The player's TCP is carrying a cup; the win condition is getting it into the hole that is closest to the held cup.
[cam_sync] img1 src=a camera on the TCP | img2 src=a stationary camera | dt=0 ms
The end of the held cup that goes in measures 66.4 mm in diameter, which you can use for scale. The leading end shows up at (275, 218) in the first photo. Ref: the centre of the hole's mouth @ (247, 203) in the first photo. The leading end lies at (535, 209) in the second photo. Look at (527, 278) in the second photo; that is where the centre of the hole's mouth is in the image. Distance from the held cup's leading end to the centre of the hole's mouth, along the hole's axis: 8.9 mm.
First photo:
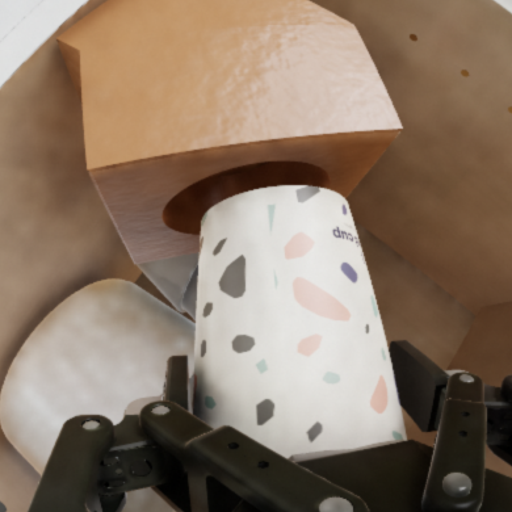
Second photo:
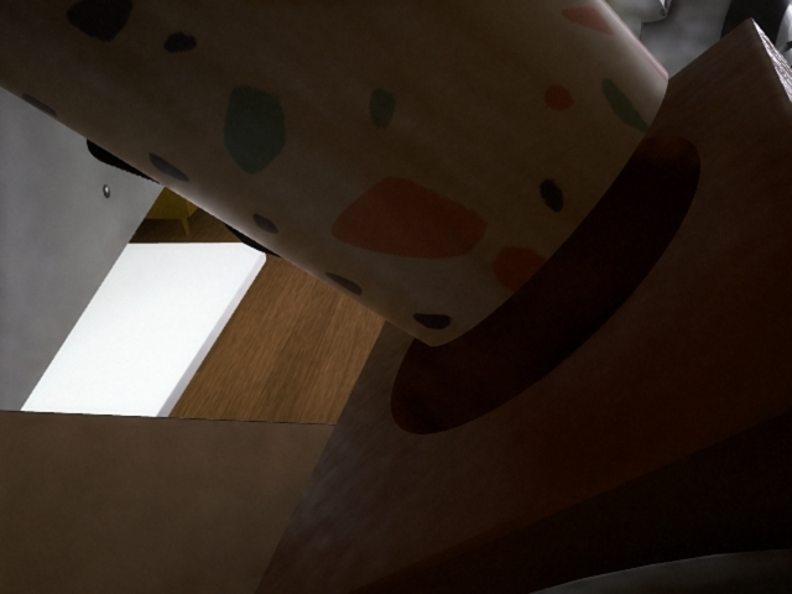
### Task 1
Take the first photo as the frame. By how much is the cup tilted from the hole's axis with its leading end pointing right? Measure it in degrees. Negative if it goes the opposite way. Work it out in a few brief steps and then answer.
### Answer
Leading end at (275, 218)
50 mm back along its center line: (288, 342)
If it were straight, that would be at (305, 340)
The difference has a component of 16.4 px left
At about 2.64 px/mm, that's 16.4 / 2.64 = 6.2 mm
Its rear end leans asin(6.2 / 50) = 7° that way, so its leading end points right
Answer: +7

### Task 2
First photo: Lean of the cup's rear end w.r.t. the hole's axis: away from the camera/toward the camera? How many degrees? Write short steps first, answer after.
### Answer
If it were straight, the cup would be seen about 72° from end-on
It's seen about 68° from end-on
Its rear end leans 72 - 68 = 4° toward the camera, so its leading end points away from the camera
Answer: 4 degrees toward

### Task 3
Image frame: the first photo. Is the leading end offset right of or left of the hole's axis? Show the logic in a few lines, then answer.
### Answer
Leading end at (275, 218), hole at (247, 203)
Gap along the axis ≈ 8.9 mm
Pushed straight in, it lands at (270, 198)
Its miss has a component of 23.5 px right
Scale that way ≈ 2.45 px/mm
Offset = 23.5 / 2.45 = 9.6 mm
Answer: right
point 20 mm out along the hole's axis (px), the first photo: (258, 249)
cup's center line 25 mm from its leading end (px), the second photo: (422, 116)
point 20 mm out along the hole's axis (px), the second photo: (450, 200)
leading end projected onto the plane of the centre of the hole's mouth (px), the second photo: (569, 244)
